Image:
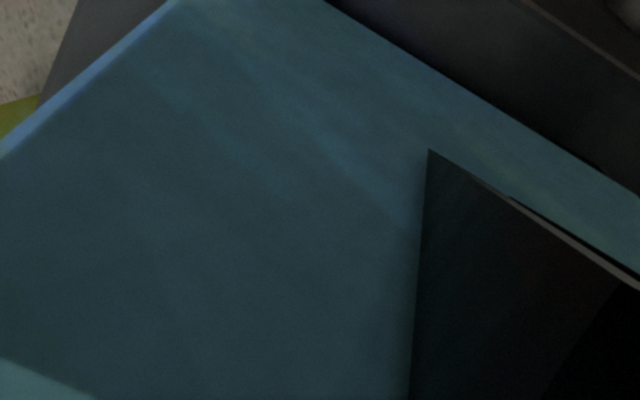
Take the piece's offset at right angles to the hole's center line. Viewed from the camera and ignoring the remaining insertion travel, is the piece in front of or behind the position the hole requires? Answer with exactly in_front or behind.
in_front
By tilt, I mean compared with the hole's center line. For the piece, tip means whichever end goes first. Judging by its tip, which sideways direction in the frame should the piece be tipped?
Left
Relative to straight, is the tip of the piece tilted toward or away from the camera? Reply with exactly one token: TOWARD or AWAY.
AWAY
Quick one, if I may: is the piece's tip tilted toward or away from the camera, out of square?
Away
